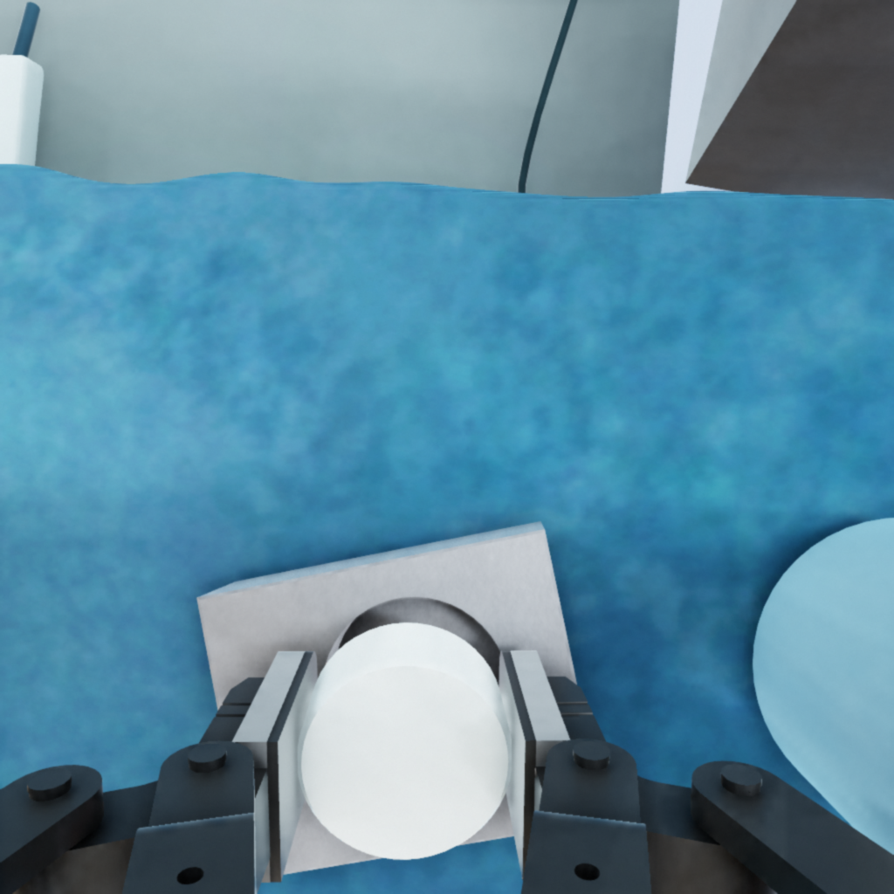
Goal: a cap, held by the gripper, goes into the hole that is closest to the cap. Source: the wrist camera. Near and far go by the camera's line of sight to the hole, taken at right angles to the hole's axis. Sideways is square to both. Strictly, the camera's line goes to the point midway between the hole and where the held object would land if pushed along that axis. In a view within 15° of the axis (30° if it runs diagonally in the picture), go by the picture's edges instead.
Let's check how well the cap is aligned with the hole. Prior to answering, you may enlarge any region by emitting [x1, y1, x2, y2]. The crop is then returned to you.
[180, 474, 600, 894]
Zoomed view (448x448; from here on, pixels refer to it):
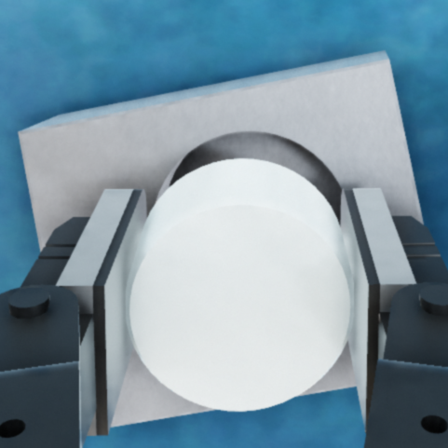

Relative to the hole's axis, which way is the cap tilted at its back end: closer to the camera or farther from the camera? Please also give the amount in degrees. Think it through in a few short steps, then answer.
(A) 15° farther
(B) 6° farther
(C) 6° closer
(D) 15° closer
Leading end at [242, 257]
10 mm back along its center line: [241, 286]
If it were straight, that would be at [233, 276]
The difference has a component of 6.0 px farther from the camera
At about 6.11 px/mm, that's 6.0 / 6.11 = 1.0 mm
Its back end leans asin(1.0 / 10) = 6° that way, so its leading end points closer to the camera
=> B

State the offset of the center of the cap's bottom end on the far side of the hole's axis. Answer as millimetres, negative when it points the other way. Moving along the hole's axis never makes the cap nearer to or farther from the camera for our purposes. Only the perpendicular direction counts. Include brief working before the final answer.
Leading end at [242, 257], hole at [251, 233]
Gap along the axis ≈ 12.7 mm
Pushed straight in, it lands at [251, 236]
Its miss has a component of 2.7 px farther from the camera
Scale that way ≈ 5.24 px/mm
Offset = 2.7 / 5.24 = 0.5 mm
=> 0.5

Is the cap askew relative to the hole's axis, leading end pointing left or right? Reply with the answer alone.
Left

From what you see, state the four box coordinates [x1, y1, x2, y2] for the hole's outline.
[152, 131, 352, 335]

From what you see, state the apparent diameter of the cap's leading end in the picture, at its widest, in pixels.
206

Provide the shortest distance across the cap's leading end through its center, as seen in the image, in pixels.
193

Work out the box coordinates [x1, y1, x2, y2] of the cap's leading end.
[138, 158, 344, 352]

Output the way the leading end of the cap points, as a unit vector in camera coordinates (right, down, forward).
[-0.04, -0.13, 0.99]
